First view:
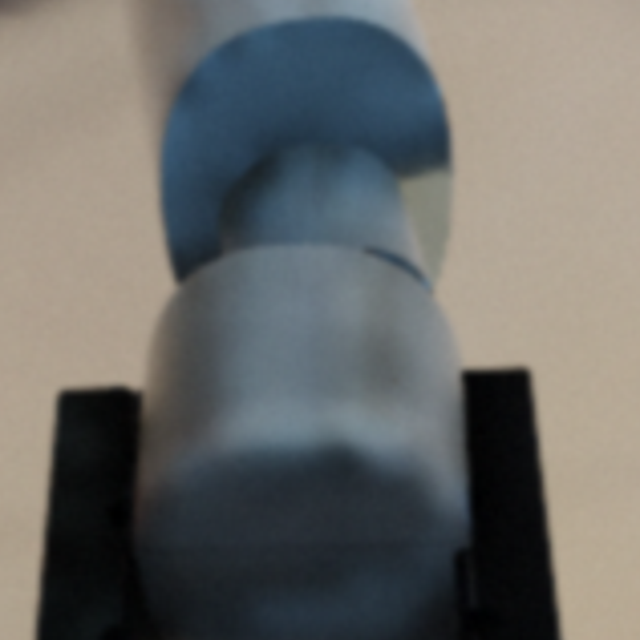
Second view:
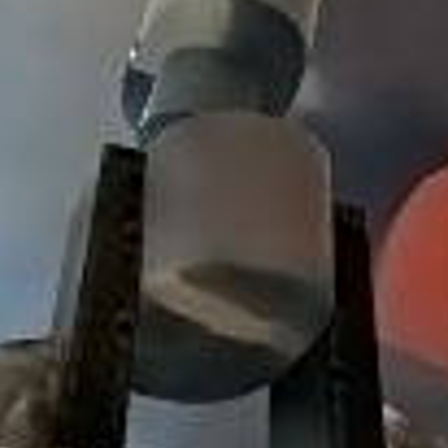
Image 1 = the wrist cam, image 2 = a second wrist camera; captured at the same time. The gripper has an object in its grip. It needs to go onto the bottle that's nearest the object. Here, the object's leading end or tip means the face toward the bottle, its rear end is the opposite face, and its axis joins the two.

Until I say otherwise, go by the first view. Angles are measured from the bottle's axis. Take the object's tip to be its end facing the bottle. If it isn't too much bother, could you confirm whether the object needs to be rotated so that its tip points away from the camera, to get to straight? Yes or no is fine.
No
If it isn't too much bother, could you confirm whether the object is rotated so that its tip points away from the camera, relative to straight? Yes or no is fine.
Yes
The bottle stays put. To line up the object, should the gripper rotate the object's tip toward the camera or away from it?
Rotate the tip 4.1° toward the camera.
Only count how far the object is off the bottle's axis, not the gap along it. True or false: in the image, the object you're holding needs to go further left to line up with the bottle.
False
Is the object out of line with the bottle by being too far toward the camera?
No
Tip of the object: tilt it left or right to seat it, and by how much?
Left by 10.1°
